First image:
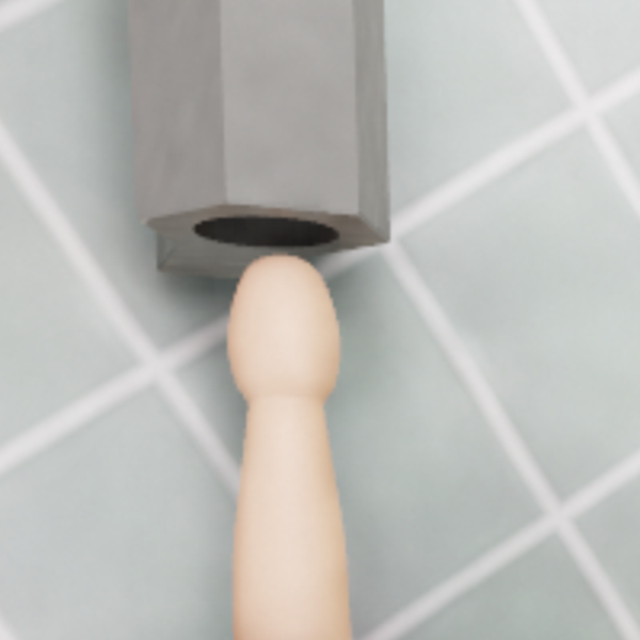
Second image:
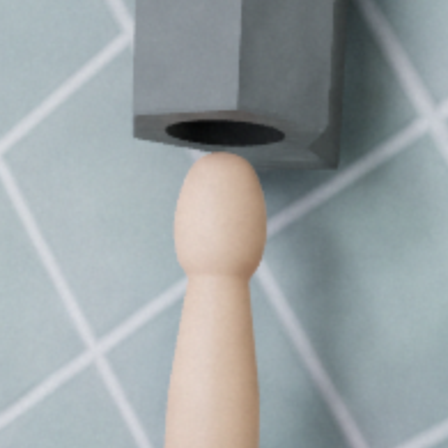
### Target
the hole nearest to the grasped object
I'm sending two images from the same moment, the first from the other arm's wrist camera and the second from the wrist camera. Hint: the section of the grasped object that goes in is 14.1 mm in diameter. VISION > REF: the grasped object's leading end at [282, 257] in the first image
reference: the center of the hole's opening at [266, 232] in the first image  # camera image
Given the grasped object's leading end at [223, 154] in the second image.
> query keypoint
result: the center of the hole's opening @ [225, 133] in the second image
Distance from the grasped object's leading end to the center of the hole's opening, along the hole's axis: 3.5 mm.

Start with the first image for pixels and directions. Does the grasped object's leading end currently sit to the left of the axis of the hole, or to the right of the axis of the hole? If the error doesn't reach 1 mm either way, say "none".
Right
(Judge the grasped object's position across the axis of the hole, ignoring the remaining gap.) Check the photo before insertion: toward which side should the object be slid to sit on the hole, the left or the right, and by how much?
The left, 2 mm
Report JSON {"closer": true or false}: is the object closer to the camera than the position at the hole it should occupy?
{"closer": true}
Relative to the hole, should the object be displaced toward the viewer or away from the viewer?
Away from the viewer
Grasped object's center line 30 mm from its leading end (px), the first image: [288, 497]
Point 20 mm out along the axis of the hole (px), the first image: [272, 392]
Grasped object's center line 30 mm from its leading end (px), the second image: [215, 357]
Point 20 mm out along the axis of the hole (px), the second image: [220, 268]
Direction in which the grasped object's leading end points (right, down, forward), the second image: [0.04, -0.99, -0.14]
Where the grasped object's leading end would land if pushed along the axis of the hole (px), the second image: [224, 129]
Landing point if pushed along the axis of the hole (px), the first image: [281, 228]
